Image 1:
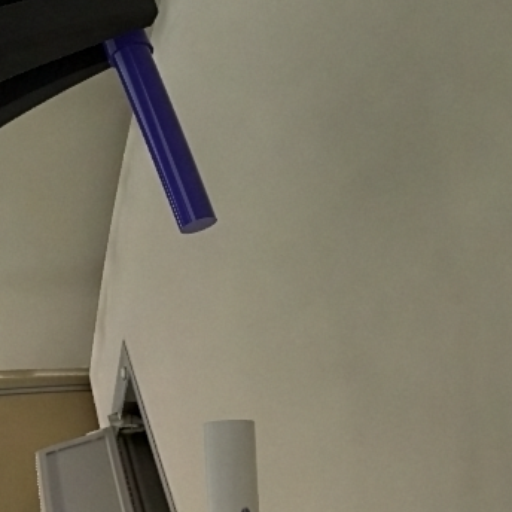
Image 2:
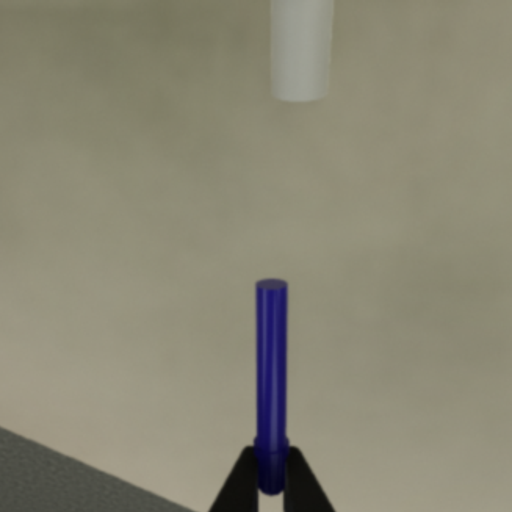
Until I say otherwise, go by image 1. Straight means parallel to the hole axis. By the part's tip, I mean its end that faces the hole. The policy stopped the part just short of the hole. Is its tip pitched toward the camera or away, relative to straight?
Its tip is pitched away from the camera.
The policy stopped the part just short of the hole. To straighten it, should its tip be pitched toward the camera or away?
Its tip should be pitched toward the camera.
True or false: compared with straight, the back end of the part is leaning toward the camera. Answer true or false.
true
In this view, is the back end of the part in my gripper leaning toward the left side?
Yes
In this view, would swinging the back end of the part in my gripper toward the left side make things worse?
Yes
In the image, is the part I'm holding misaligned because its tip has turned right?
Yes
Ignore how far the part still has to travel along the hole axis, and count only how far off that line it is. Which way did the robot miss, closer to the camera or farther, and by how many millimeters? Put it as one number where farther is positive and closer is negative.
-6.0 mm
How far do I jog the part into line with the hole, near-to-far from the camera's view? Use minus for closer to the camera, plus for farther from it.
+6.0 mm
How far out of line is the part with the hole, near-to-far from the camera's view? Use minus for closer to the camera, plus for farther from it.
-6.0 mm
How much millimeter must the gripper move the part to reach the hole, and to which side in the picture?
3.3 mm to the right
